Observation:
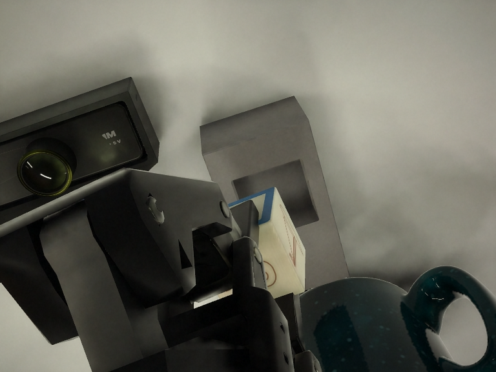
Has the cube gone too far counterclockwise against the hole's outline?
Yes

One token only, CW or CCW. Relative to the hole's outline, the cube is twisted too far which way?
CCW

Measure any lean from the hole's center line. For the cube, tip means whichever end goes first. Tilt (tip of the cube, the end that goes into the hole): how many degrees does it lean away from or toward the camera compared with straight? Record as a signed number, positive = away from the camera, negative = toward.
6°

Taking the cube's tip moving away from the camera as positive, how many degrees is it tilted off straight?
6°

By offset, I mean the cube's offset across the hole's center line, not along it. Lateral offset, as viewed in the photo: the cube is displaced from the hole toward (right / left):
Left

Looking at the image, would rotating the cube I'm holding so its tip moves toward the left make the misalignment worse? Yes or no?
No

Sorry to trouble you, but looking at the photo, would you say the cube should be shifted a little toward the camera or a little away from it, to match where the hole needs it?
away

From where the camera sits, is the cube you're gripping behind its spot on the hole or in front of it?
In front
